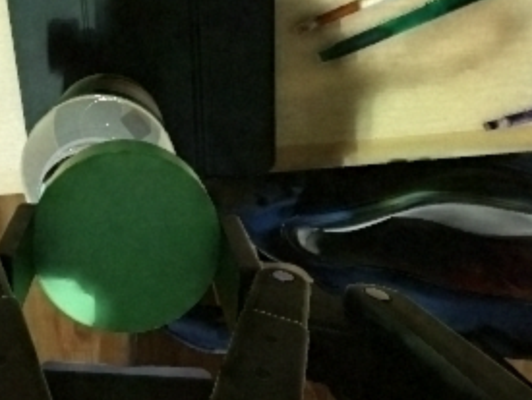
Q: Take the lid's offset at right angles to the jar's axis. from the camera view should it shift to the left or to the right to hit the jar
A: to the left
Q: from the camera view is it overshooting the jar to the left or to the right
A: to the right
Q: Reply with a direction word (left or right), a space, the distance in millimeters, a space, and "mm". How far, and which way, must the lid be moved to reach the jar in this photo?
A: left 13 mm
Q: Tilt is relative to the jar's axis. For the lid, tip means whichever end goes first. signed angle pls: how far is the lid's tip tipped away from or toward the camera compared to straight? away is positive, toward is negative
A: +5°
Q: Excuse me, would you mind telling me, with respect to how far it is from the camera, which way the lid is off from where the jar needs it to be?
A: Too near the camera
